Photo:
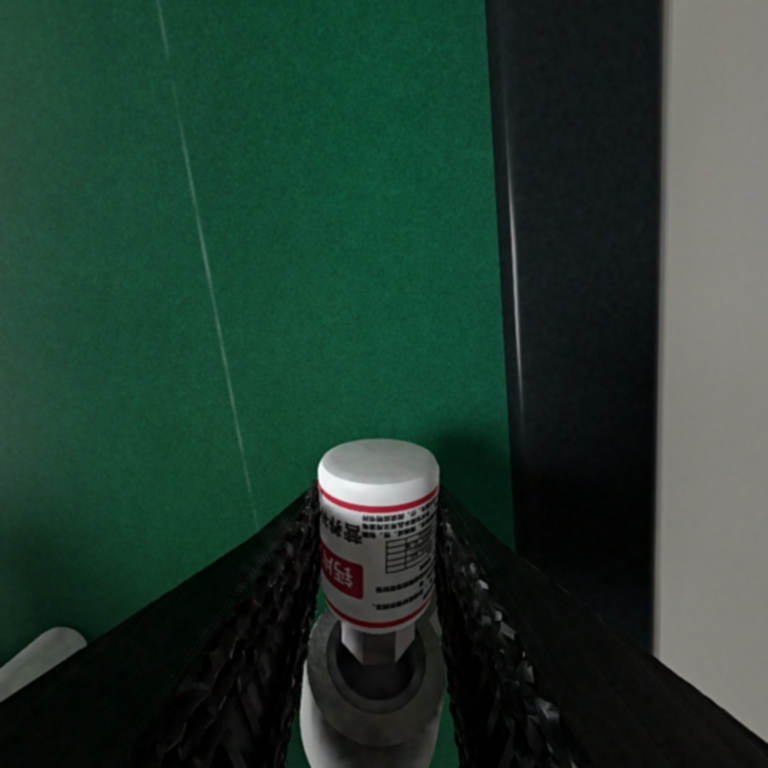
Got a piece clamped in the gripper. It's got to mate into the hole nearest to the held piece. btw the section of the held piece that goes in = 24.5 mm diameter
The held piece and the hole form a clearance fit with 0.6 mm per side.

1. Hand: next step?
Tilt the piece's back end 6 degrees right, pivoting on its leading end. Shift the piece 0.4 cm to the near side. Then slide it straight in.
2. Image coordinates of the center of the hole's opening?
[376, 648]
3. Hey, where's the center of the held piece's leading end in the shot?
[378, 625]
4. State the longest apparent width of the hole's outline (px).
91 px
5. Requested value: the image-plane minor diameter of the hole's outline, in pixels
80 px
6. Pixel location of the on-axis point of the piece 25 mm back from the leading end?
[378, 556]
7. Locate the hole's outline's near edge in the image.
[370, 699]
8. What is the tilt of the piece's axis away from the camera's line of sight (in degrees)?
41 degrees
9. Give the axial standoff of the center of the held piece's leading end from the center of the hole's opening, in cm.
0.3 cm
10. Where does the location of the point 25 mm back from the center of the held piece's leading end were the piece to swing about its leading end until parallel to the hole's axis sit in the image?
[386, 557]
